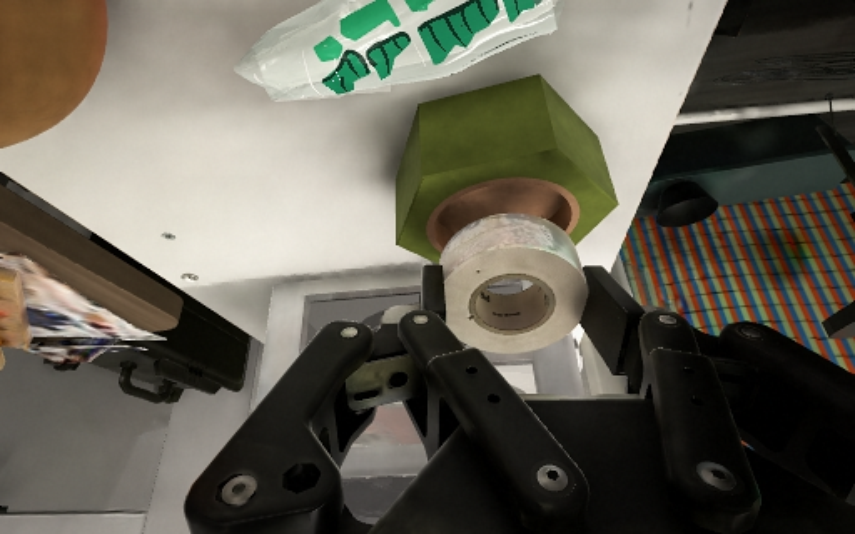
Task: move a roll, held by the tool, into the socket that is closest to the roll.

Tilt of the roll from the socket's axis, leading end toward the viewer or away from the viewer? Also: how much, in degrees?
away, 22°
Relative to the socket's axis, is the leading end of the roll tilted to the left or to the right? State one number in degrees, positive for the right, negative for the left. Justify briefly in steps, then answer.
Leading end at [507, 270]
20 mm back along its center line: [511, 306]
If it were straight, that would be at [513, 317]
The difference has a component of 0.6 px to the left
At about 2.76 px/mm, that's 0.6 / 2.76 = 0.2 mm
Its tail end leans asin(0.2 / 20) = 1° that way, so its leading end points to the right
So: +1
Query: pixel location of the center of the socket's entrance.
[501, 227]
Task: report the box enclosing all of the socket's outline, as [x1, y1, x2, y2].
[433, 183, 572, 260]
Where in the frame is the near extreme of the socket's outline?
[495, 184]
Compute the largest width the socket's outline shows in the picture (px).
139 px
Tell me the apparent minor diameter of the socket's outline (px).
75 px
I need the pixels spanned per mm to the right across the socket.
2.4
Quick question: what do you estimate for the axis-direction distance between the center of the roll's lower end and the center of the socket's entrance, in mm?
20.9 mm
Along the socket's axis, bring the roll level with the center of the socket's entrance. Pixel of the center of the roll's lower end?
[500, 226]
